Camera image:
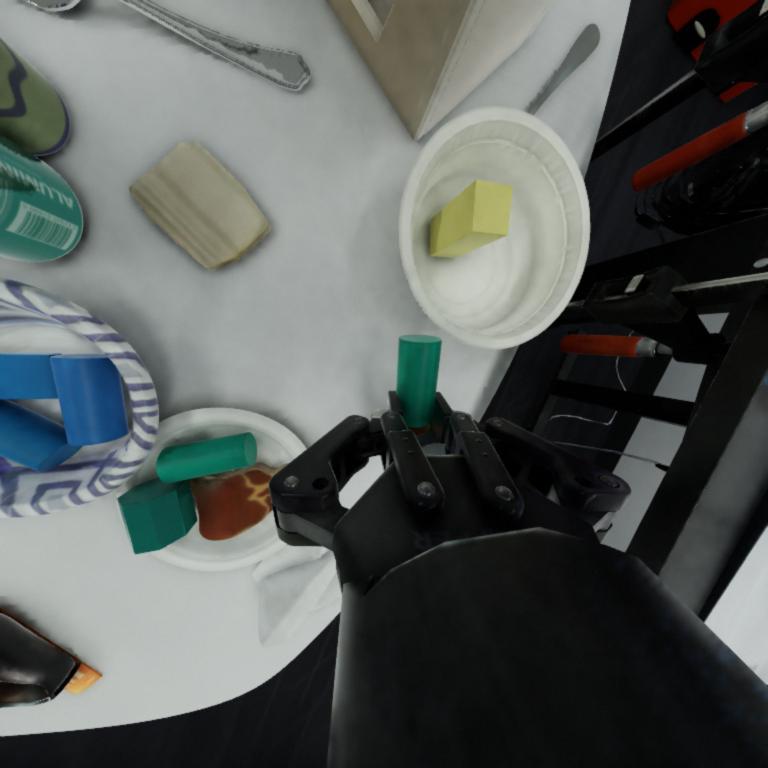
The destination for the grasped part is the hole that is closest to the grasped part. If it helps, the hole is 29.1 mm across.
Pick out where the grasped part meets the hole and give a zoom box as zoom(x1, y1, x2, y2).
zoom(290, 290, 470, 470)
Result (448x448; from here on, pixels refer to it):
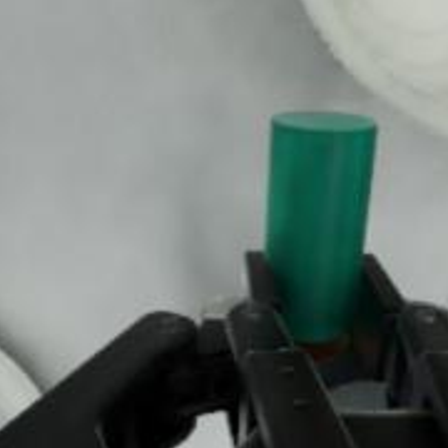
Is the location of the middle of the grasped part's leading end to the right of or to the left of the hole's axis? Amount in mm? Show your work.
Leading end at (307, 317), hole at (300, 330)
Gap along the axis ≈ 5.1 mm
Pushed straight in, it lands at (307, 331)
Its miss has a component of 6.7 px to the right
Scale that way ≈ 3.3 px/mm
Offset = 6.7 / 3.3 = 2.0 mm
Answer: 2.0 mm right
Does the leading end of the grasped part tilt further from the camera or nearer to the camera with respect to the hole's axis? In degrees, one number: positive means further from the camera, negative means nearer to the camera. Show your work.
If it were straight, the grasped part would be seen about 55° from end-on
It's seen about 60° from end-on
Its rear end leans 60 - 55 = 5° further from the camera, so its leading end points nearer to the camera
Answer: -5
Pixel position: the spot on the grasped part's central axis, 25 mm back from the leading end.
(313, 241)
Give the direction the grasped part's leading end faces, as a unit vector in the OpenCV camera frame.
[-0.02, 0.93, 0.37]
